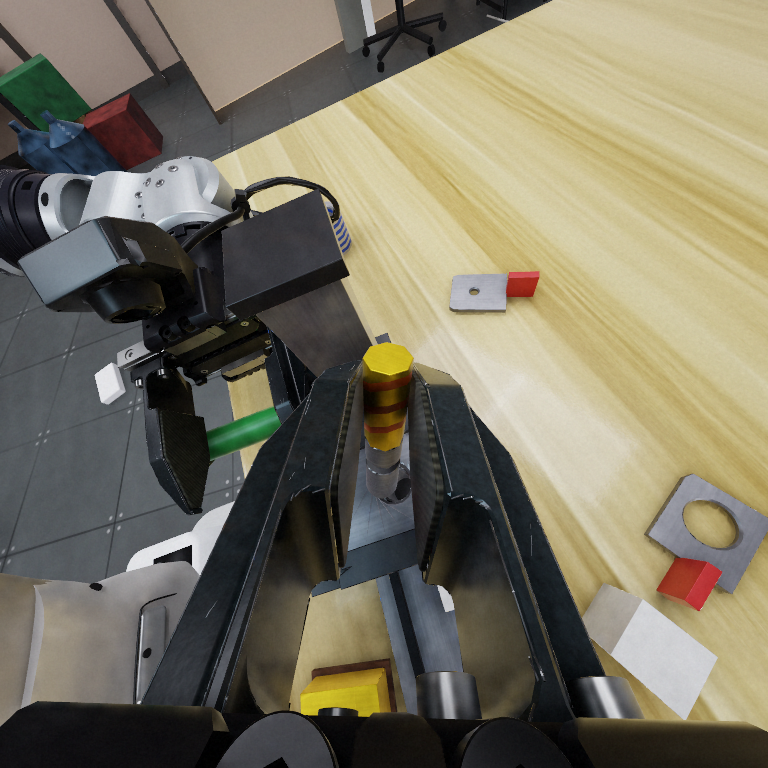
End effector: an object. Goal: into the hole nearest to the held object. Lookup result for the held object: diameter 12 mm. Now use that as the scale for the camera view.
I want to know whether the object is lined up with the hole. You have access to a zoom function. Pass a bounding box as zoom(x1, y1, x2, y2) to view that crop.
zoom(310, 430, 440, 560)
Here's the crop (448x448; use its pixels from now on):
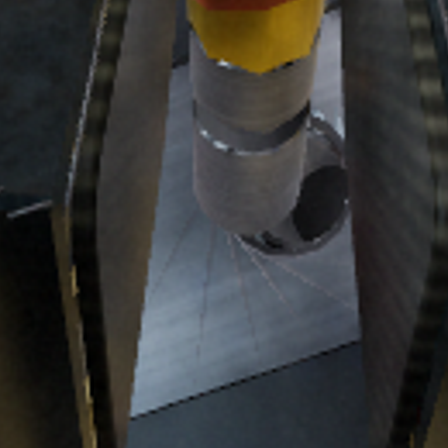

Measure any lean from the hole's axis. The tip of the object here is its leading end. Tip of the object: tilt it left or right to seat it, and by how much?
Right by 14°

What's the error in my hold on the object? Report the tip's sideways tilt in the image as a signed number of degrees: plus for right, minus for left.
-14°

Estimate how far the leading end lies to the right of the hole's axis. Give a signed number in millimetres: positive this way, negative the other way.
-3

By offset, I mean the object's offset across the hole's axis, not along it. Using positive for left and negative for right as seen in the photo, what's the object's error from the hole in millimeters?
+3 mm

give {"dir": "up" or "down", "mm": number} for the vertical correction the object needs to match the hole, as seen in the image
{"dir": "up", "mm": 2}

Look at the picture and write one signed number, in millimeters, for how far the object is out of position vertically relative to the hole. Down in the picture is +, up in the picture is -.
+2 mm

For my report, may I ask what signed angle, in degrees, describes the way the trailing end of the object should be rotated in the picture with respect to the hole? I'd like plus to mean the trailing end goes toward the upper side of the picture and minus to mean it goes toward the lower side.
-20°

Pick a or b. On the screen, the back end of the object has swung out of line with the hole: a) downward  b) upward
b

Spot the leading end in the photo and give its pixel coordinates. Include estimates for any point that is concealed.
(246, 193)

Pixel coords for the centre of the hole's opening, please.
(285, 182)

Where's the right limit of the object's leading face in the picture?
(294, 197)

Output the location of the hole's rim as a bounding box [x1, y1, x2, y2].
[221, 114, 351, 253]

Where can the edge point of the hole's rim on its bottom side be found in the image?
(286, 255)

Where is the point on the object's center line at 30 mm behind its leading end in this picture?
(254, 44)

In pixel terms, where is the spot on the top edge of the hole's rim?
(284, 113)

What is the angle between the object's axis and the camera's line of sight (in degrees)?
26°

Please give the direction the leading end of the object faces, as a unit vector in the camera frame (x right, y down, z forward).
[-0.03, 0.71, 0.71]

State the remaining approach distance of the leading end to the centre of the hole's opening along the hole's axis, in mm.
Unclear when looking along the axis: roughly 0 to 11 mm. A side view would settle it.

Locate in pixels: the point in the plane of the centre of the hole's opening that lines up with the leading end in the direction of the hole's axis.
(261, 200)

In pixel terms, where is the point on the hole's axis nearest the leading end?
(271, 174)

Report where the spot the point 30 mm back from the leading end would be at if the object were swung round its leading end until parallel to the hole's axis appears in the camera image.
(168, 157)
